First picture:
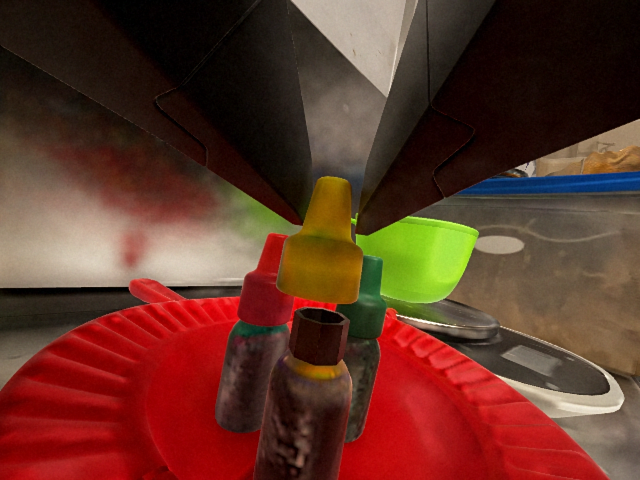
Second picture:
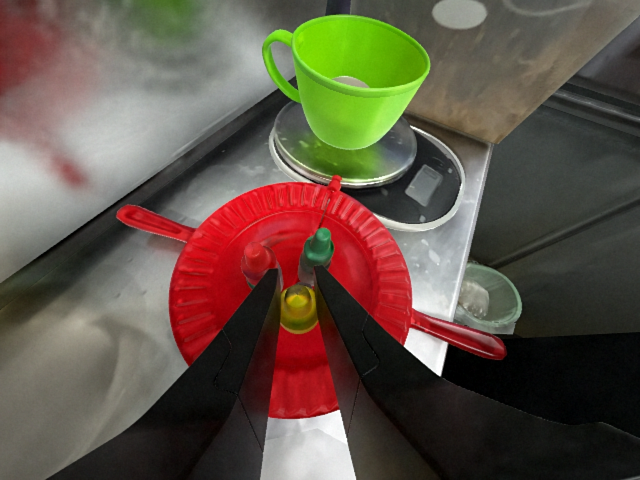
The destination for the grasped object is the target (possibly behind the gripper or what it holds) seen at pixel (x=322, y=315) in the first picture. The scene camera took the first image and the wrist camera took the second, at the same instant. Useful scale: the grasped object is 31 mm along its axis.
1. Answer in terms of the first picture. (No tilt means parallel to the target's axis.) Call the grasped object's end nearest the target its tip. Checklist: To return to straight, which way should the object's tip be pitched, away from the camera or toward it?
The tip should be pitched 2° away from the camera.
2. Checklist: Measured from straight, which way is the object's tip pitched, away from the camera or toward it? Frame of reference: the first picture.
The tip is pitched 2° toward the camera.
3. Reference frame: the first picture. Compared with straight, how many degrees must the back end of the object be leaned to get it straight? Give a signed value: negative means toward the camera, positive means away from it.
-2°
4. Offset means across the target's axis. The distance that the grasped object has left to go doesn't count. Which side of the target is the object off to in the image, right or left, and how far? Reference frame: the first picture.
Left, 2.7 mm
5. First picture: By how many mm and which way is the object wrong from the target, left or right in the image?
2.7 mm left
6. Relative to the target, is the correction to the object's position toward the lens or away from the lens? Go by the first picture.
Away from the lens
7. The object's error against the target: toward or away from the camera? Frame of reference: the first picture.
Toward
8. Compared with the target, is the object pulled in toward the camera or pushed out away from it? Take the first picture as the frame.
Pulled in
